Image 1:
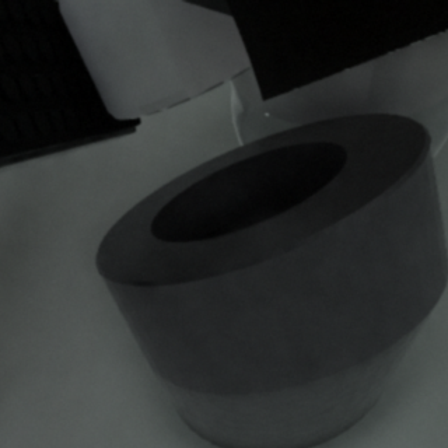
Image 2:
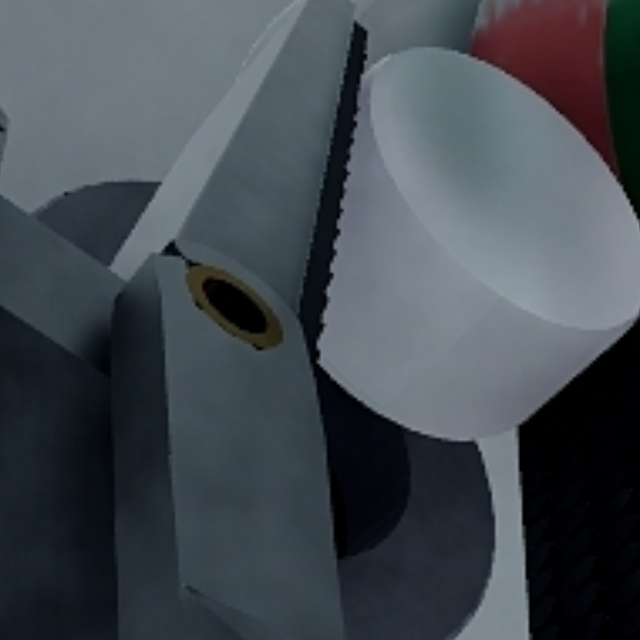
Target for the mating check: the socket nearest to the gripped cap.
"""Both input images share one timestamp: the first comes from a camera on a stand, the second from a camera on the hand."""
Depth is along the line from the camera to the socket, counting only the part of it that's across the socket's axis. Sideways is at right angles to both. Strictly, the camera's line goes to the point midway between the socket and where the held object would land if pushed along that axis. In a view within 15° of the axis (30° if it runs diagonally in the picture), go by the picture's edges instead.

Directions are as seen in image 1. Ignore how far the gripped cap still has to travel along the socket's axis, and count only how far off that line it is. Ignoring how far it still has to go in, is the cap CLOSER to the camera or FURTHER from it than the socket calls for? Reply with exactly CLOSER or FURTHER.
CLOSER
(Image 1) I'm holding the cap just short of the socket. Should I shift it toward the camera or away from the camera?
I should shift it away from the camera.
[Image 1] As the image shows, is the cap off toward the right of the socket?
Yes
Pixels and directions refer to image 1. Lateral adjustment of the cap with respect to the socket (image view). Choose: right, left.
Left
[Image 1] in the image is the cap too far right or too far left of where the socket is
too far right
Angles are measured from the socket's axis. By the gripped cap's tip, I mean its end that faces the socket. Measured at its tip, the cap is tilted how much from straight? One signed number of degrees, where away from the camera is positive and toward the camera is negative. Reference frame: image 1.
+3°
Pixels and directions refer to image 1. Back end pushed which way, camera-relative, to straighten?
Away from the camera.
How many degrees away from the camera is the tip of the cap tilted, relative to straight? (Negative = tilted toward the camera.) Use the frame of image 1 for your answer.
3°
